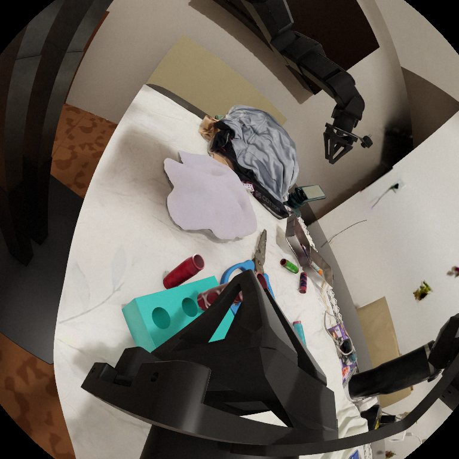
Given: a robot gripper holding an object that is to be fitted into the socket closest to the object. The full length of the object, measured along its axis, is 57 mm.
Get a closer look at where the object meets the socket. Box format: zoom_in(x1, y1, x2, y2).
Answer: zoom_in(130, 260, 230, 360)
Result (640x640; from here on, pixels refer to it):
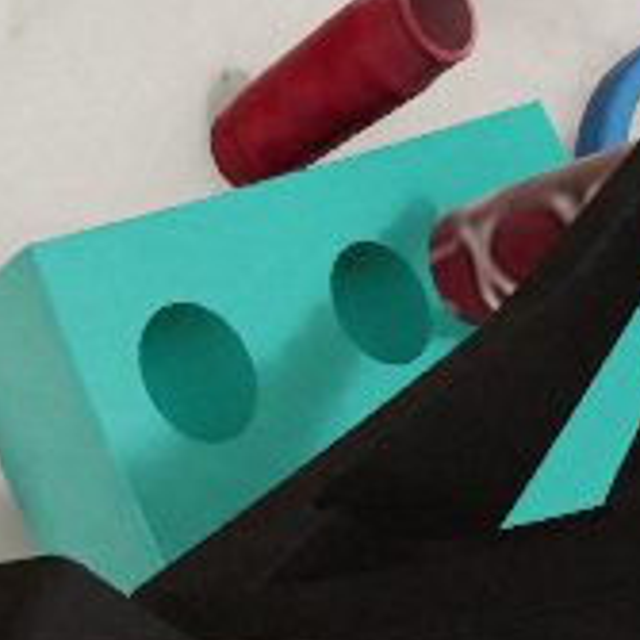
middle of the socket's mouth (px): (381, 302)
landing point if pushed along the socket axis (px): (421, 289)
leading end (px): (466, 268)
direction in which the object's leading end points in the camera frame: [-0.74, 0.43, 0.52]
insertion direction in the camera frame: [-0.67, 0.52, 0.54]
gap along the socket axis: 10.3 mm
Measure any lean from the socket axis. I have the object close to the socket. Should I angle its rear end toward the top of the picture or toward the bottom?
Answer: Top
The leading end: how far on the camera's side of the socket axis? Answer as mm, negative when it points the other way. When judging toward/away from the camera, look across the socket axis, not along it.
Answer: -6.8
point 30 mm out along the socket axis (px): (524, 236)
